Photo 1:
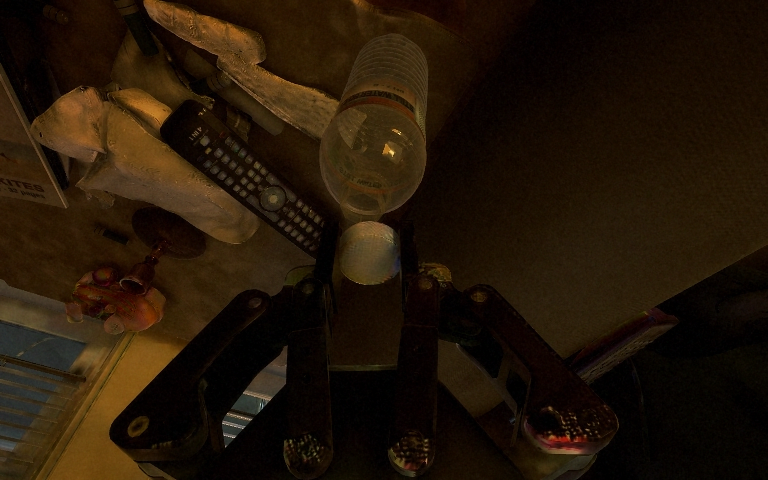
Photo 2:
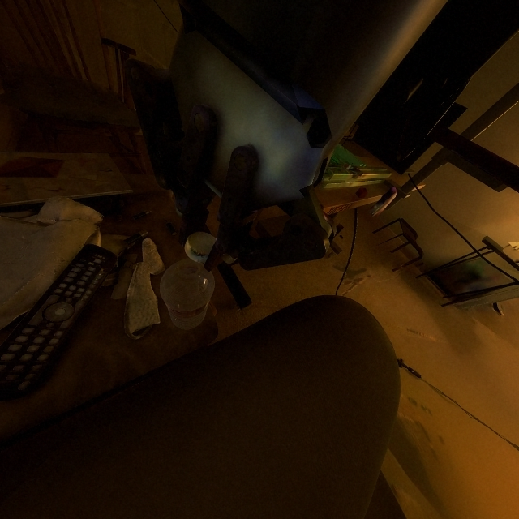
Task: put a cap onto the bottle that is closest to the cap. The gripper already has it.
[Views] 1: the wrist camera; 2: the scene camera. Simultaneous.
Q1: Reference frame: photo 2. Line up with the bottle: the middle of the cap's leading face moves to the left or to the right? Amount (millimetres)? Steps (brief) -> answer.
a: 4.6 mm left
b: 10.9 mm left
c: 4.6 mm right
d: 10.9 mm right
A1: Leading end at x=201, y=250, bottle at x=188, y=266
Gap along the axis ≈ 34.3 mm
Pushed straight on, it lands at x=199, y=268
Its miss has a component of 10.8 px to the right
Scale that way ≈ 0.99 px/mm
Offset = 10.8 / 0.99 = 10.9 mm
Final answer: b
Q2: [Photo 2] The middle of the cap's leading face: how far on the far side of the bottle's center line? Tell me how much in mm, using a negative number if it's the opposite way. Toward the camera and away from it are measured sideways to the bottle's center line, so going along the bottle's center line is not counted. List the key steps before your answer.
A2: Photo 2: leading end at x=201, y=250, bottle at x=188, y=266
Photo 1: leading end at x=370, y=247, bottle at x=361, y=209
Let g be the gap along the axis, d the offset away from photo 2's camera, and s the offset to the right in photo 2
s ≈ 10.9 mm
In photo 2 it looks 15.0 mm out along the axis: 0.51 g + 0.86 d - 0.05 s = 15.0
In photo 1 it looks 16.3 mm out along the axis: 0.66 g - 0.38 d - 0.65 s = 16.3
Solving: g = 34.2 mm, d = -2.2 mm
Final answer: -2.2
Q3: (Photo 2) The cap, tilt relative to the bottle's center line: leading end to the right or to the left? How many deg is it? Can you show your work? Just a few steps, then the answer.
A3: Leading end at x=201, y=250
10 mm back along its center line: x=204, y=243
If it were straight, that would be at x=202, y=243
The difference has a component of 2.2 px to the right
At about 1.2 px/mm, that's 2.2 / 1.2 = 1.8 mm
Its rear end leans asin(1.8 / 10) = 10° that way, so its leading end points to the left
Final answer: left, 10°
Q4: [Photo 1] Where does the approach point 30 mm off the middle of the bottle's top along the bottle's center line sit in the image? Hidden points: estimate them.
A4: x=353, y=249
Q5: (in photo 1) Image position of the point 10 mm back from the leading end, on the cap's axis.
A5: x=369, y=261
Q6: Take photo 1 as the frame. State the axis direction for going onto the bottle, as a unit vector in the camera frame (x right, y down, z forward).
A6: [0.10, -0.70, 0.71]
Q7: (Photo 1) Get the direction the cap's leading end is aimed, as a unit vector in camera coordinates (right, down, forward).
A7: [-0.01, -0.59, 0.81]
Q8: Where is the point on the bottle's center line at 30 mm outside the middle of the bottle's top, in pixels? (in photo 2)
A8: x=188, y=250
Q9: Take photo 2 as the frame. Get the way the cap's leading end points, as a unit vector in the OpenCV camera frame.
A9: [-0.51, 0.54, 0.67]
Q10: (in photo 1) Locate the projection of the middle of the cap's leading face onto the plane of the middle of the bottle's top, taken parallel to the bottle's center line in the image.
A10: x=378, y=200
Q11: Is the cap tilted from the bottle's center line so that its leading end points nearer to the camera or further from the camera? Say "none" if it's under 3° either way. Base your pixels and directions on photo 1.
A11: further
